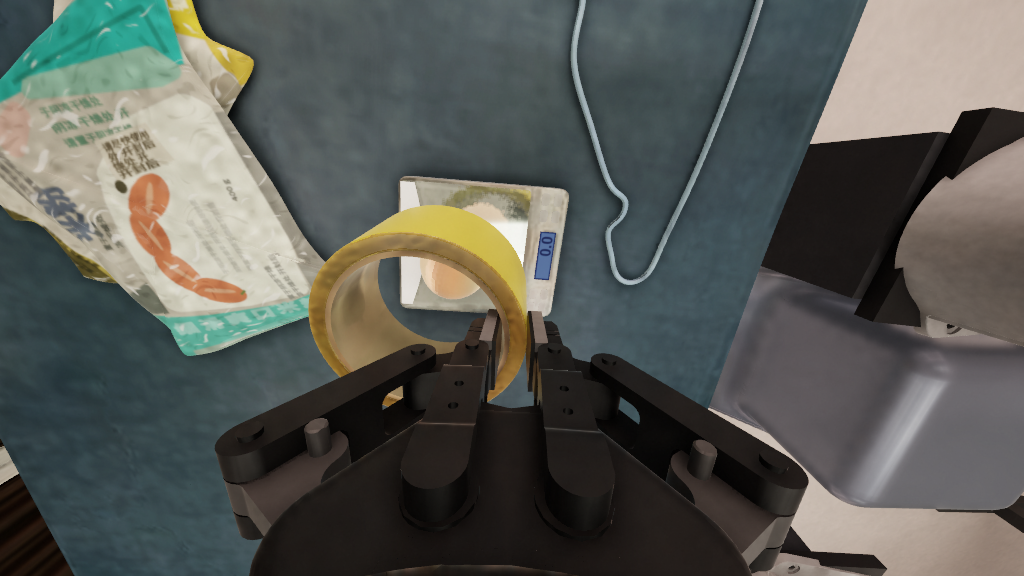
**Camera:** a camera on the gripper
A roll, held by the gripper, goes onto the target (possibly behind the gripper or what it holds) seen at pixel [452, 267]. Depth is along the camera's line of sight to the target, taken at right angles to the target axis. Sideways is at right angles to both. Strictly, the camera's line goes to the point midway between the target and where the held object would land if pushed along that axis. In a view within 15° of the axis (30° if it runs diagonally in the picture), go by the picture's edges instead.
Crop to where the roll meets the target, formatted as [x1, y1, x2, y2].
[300, 150, 600, 450]
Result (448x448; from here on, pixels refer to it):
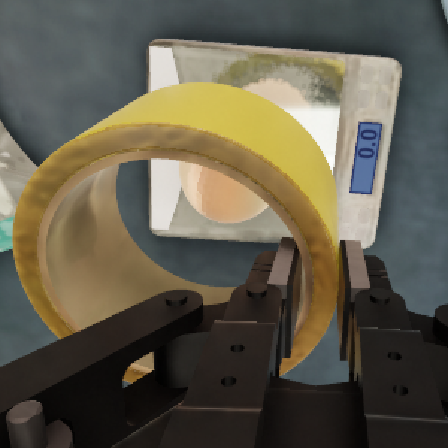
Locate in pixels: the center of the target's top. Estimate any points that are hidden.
(228, 175)
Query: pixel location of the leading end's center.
(214, 206)
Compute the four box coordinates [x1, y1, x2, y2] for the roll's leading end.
[90, 82, 337, 305]
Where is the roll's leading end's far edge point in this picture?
(169, 292)
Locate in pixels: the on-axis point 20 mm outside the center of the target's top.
(220, 189)
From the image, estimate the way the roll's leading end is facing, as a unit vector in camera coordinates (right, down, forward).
[0.04, -0.44, 0.90]
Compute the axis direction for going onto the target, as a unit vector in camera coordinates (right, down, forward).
[-0.03, -0.34, 0.94]
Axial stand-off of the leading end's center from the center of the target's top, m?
0.0082 m
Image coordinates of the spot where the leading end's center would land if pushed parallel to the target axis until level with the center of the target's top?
(217, 200)
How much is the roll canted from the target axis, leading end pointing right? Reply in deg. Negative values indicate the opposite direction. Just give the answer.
0
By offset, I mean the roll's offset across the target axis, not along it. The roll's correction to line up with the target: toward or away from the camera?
Toward
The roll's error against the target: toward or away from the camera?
Away
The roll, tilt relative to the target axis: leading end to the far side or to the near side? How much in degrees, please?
7 degrees to the near side
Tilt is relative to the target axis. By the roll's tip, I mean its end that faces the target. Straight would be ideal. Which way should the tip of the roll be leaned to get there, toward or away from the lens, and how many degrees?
Away from the lens, 7°
